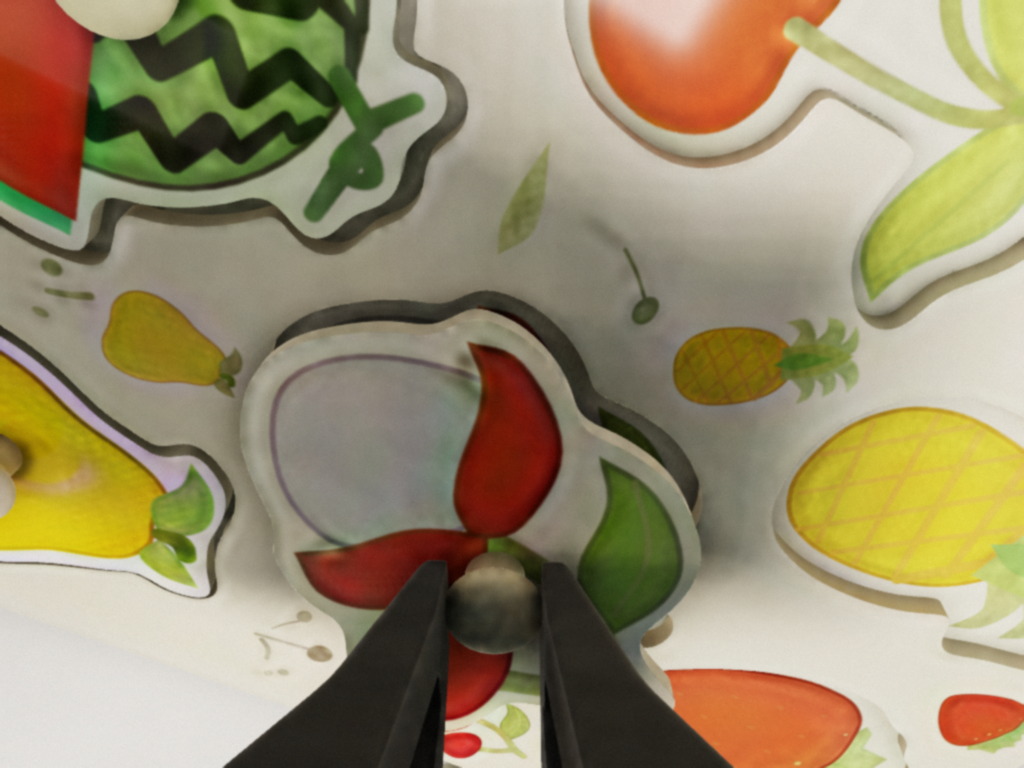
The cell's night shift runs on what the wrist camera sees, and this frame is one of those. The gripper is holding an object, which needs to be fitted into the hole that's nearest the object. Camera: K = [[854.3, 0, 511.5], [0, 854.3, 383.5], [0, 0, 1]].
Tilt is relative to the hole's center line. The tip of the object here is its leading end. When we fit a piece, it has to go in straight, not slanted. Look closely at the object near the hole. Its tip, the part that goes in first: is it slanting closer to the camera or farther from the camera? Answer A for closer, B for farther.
B
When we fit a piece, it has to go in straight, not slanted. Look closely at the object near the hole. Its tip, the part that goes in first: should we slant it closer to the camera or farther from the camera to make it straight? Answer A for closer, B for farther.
A
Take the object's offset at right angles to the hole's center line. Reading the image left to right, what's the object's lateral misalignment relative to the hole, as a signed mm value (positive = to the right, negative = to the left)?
-0.8 mm
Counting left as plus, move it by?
-0.8 mm
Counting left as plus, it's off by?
0.8 mm
